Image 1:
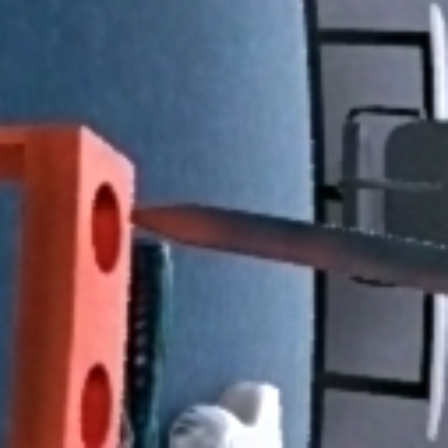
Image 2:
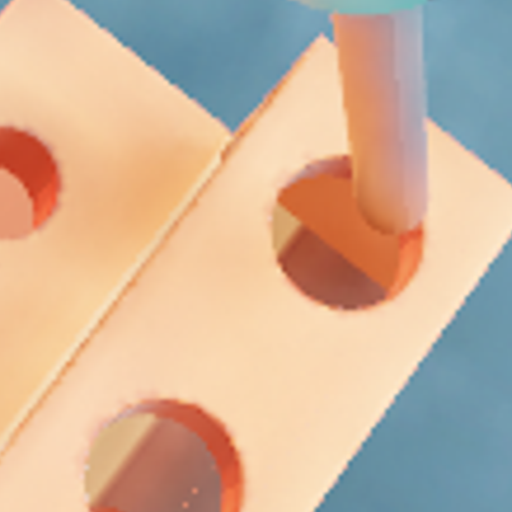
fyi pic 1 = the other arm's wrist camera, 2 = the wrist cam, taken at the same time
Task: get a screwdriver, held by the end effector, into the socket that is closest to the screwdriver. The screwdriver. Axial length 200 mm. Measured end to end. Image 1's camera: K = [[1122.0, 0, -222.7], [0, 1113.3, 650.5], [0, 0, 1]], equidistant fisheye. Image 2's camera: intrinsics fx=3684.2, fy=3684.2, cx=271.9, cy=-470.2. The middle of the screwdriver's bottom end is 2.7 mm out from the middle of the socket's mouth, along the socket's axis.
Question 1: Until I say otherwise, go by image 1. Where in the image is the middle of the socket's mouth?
(107, 228)

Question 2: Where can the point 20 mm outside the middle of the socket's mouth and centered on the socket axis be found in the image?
(251, 233)

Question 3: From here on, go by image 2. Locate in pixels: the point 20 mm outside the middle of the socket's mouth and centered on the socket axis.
(407, 178)

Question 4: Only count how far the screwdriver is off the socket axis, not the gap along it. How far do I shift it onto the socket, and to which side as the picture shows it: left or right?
3.3 mm to the left

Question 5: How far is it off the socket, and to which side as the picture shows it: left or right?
3.3 mm to the right

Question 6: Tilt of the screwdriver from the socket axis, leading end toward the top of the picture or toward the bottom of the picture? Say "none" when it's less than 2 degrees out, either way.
none

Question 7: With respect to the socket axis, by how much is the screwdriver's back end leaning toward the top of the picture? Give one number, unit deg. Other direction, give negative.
1

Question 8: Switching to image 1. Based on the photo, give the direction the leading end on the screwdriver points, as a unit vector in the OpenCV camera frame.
[-0.66, -0.34, 0.68]

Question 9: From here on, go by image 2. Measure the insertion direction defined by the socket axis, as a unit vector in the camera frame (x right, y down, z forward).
[-0.21, 0.37, 0.90]

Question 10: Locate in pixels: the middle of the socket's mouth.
(347, 231)

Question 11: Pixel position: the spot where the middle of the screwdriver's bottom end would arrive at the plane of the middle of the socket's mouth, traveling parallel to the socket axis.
(387, 229)

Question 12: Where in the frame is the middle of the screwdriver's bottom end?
(395, 222)

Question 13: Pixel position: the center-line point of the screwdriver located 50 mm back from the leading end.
(381, 61)

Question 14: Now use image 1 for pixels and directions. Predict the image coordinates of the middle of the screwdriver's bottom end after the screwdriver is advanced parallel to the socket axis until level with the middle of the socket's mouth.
(113, 216)

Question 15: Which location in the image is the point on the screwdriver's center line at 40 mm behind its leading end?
(410, 263)

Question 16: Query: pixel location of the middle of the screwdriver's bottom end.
(132, 216)

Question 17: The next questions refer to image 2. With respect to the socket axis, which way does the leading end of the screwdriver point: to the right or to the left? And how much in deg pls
Right, 15 degrees

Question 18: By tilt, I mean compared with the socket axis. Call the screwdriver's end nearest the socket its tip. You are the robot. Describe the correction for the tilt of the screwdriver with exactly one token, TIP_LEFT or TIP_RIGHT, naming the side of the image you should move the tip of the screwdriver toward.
TIP_LEFT
